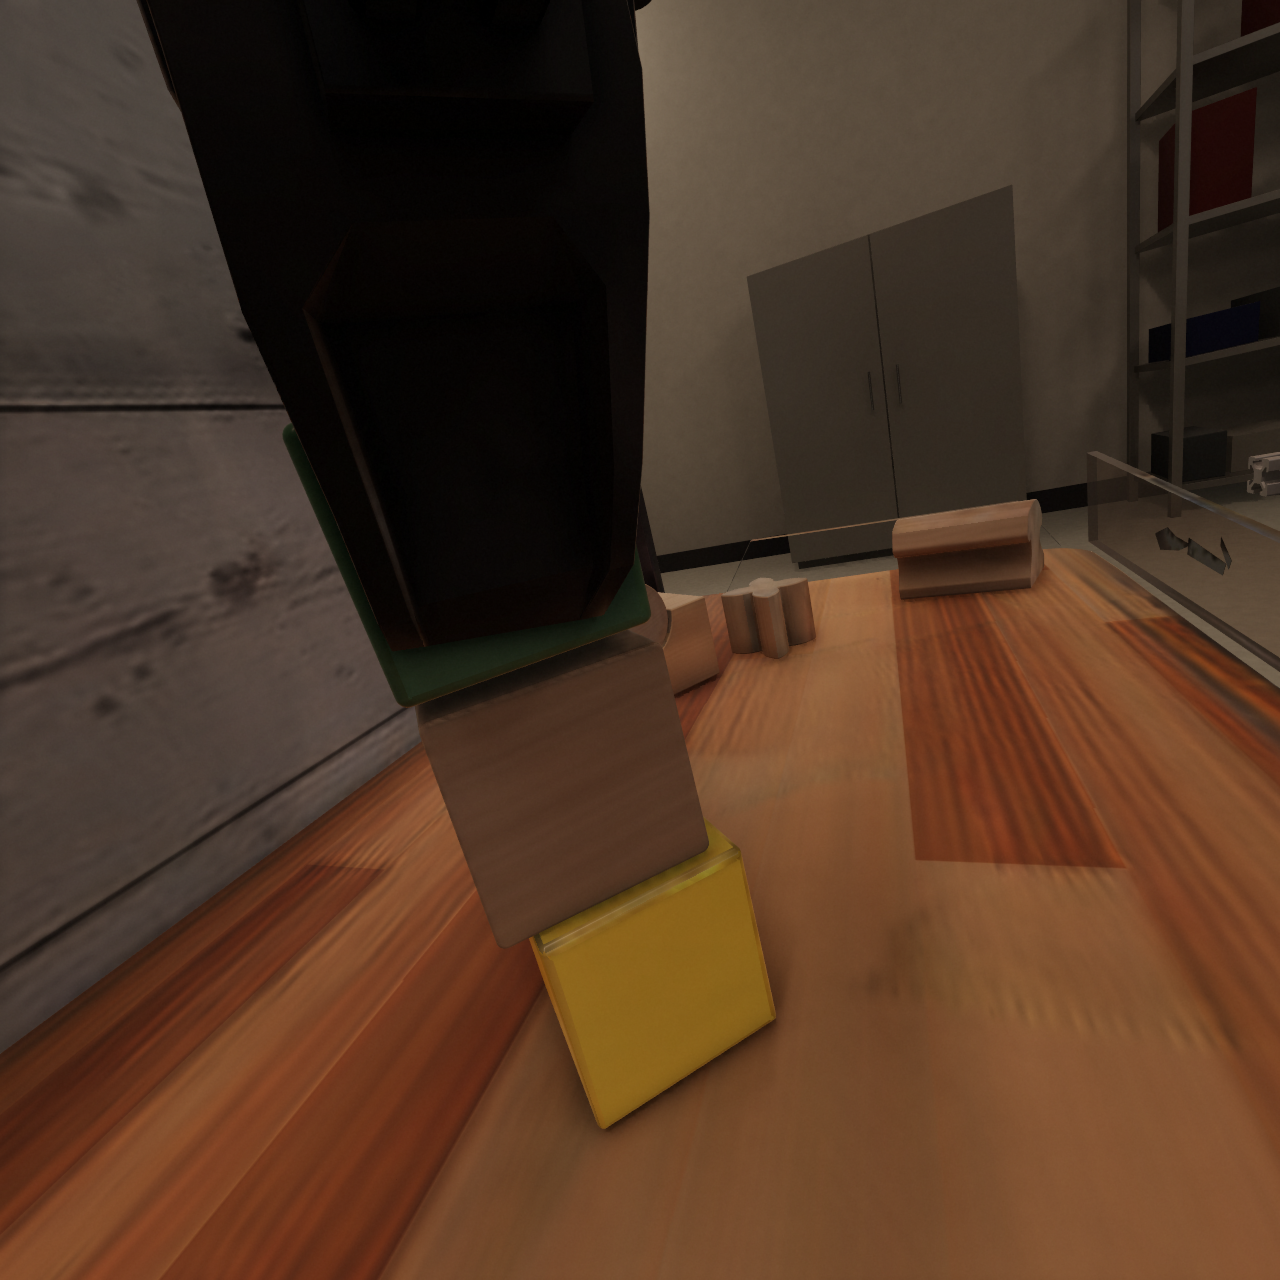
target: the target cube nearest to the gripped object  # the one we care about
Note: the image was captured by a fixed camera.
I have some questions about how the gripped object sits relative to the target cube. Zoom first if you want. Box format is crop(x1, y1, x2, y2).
crop(240, 490, 760, 1010)
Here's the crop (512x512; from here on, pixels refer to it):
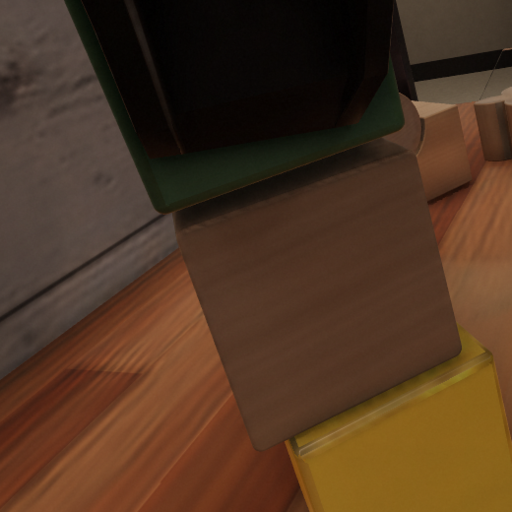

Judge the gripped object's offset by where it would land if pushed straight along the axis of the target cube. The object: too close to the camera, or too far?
Too close

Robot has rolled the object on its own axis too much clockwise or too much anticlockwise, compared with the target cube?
clockwise

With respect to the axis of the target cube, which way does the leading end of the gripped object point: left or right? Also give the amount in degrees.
Right, 1°

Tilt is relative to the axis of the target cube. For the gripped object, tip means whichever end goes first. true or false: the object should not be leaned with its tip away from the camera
true

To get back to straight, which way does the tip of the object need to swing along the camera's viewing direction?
Toward the camera

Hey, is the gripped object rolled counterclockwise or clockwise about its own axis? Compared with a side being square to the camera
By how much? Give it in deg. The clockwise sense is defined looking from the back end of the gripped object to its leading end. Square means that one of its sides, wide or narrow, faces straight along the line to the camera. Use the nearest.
Counterclockwise, 5°
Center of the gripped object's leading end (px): (267, 136)
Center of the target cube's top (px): (275, 161)
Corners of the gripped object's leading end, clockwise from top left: (151, 140), (337, 80), (411, 131), (157, 222)
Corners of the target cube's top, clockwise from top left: (163, 172), (341, 115), (416, 147), (172, 233)
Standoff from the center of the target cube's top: 4.0 mm
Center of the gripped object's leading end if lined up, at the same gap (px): (267, 133)
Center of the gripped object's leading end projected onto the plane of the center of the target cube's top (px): (275, 165)
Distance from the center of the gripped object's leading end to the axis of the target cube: 2.0 mm
